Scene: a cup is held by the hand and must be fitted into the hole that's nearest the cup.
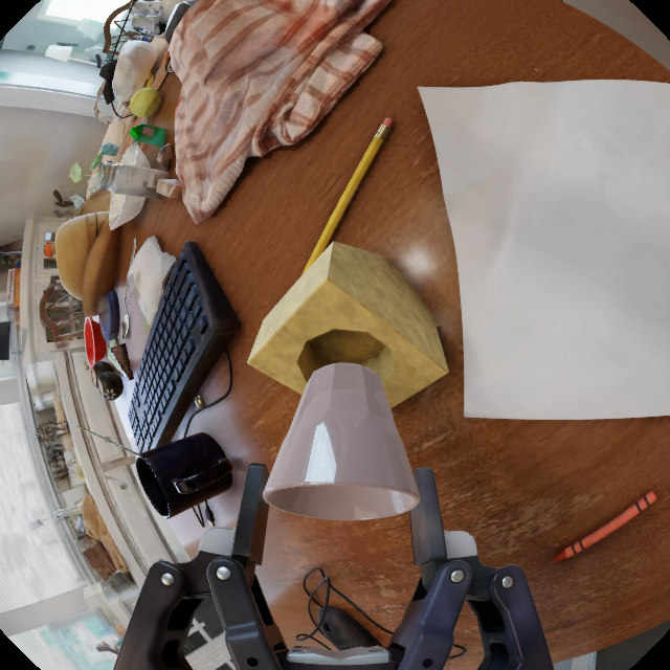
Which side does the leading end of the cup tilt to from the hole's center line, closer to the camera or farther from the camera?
Closer

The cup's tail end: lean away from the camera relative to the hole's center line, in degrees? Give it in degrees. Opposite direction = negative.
5

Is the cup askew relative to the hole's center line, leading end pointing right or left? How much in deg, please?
Left, 1°

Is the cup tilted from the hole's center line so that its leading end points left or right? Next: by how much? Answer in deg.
Left, 1°

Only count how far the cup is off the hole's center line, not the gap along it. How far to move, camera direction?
2.0 mm toward the camera.

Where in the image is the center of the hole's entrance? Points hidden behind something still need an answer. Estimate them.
(345, 366)

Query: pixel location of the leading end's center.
(345, 385)

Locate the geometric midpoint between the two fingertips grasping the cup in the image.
(341, 467)

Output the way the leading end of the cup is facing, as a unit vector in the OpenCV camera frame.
[0.04, -0.70, 0.71]

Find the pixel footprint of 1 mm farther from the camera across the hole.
1.4

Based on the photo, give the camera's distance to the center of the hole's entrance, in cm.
15.0 cm

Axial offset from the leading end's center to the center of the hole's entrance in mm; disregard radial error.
10.4 mm

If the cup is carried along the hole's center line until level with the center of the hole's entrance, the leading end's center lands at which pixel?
(345, 369)

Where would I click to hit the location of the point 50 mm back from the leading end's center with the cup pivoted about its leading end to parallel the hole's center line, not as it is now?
(339, 485)
